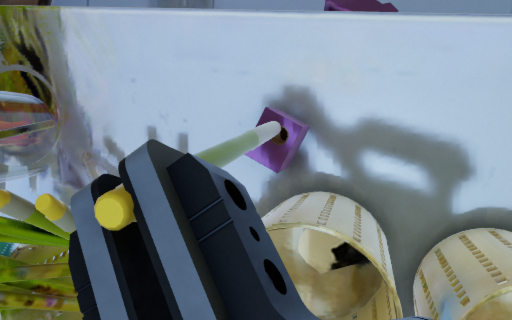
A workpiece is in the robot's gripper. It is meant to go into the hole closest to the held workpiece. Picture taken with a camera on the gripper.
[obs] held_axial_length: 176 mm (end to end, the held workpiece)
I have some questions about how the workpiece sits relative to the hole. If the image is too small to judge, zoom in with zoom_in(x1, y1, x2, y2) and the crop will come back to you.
zoom_in(220, 80, 320, 180)
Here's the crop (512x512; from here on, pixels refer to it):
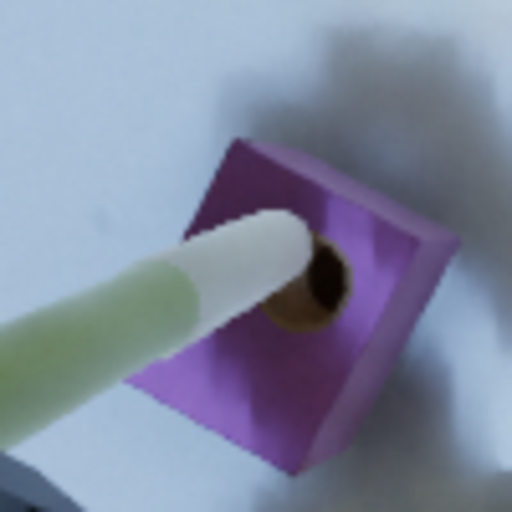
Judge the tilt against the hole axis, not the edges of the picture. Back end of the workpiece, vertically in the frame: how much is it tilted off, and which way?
4°, down
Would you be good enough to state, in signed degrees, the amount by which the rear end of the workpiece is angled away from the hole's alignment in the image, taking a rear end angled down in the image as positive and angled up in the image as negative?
+4°
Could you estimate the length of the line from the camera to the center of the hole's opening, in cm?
26.0 cm
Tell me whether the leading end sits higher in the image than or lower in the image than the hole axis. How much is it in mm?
Higher, 3.9 mm
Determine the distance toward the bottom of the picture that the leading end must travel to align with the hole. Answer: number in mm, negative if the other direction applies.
3.9
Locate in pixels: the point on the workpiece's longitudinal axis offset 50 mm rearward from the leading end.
(183, 293)
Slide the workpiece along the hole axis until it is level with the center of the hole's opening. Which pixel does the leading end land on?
(292, 244)
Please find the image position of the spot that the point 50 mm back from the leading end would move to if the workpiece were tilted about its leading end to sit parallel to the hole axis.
(164, 249)
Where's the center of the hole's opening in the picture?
(303, 281)
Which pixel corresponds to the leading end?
(278, 244)
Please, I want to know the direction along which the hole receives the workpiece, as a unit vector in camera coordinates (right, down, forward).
[0.22, -0.07, 0.97]
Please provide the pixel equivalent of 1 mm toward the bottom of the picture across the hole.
9.7
